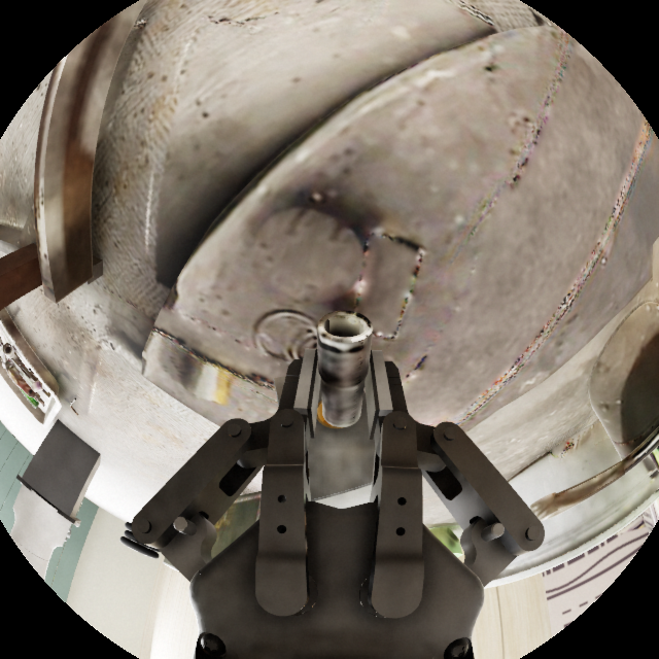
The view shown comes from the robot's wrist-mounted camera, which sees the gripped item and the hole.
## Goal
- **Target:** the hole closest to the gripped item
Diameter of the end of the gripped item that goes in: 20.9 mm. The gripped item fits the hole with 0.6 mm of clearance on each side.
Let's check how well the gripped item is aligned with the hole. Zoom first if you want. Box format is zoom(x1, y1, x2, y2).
zoom(220, 280, 410, 470)
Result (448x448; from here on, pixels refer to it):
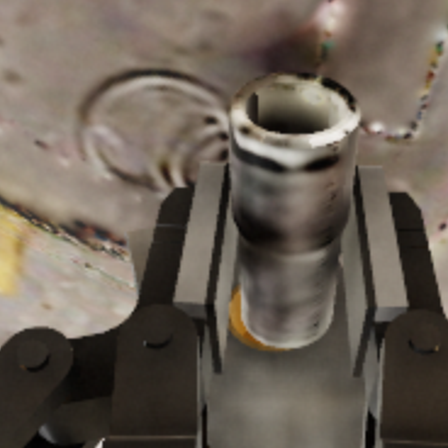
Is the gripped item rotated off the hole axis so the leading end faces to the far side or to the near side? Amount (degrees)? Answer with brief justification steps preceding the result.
If it were straight, the gripped item would be seen about 38° from end-on
It's seen about 37° from end-on
Its tail end leans 38 - 37 = 1° to the near side, so its leading end points to the far side
Answer: 1° to the far side
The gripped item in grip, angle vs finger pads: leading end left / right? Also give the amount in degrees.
0°
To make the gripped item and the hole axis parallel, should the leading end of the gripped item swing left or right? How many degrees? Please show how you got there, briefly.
Leading end at [286, 314]
50 mm back along its center line: [293, 142]
If it were straight, that would be at [290, 139]
The difference has a component of 2.7 px right
At about 5.59 px/mm, that's 2.7 / 5.59 = 0.5 mm
Its tail end leans asin(0.5 / 50) = 1° that way, so its leading end points left
Answer: 1° right
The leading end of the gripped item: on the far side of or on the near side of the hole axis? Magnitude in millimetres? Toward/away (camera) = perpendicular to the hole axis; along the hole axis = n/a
5.1 mm to the near side
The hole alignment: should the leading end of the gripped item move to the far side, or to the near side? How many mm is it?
5.1 mm to the far side
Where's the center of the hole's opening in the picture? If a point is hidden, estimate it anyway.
[275, 310]
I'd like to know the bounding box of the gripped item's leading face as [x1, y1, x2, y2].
[241, 280, 332, 351]
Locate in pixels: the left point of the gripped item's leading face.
[241, 313]
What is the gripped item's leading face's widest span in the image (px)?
90
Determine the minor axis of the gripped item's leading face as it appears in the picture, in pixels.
71
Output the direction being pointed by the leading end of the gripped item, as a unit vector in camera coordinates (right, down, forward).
[0.01, 0.82, 0.57]
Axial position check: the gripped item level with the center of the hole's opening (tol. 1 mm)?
No
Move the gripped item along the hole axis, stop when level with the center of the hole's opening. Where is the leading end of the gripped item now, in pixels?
[286, 326]
